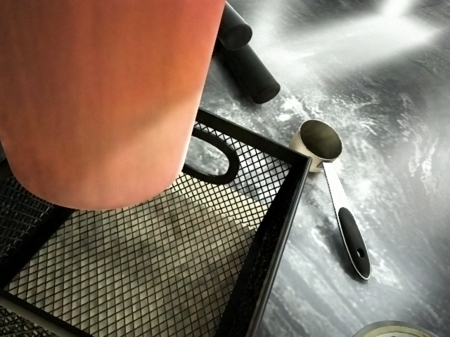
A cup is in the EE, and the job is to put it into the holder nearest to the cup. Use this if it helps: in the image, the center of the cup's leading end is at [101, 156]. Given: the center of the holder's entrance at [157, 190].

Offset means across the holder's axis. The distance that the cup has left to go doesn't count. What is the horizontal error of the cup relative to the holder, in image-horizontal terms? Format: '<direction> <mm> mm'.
left 20.6 mm
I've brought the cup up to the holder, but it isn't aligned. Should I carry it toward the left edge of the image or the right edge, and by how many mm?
The right edge, 20.6 mm
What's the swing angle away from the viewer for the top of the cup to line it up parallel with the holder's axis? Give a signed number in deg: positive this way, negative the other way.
-7
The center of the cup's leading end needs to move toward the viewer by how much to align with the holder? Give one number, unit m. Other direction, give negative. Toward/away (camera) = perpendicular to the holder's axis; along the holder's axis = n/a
+0.0074
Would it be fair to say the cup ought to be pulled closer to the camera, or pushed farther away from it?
pulled
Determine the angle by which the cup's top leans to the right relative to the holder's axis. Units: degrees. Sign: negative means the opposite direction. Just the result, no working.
-5
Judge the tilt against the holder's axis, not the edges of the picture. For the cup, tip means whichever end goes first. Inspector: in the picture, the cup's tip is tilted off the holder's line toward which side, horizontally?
Right
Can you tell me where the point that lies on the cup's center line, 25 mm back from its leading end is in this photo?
[100, 92]
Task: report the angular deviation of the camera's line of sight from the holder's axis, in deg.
42
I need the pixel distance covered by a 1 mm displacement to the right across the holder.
2.8
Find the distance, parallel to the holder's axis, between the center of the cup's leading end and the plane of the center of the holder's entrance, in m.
0.0051 m
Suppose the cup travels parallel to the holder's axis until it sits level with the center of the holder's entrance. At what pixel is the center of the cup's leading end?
[101, 166]
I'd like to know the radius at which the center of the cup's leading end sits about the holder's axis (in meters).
0.0219
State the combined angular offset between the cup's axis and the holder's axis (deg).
9
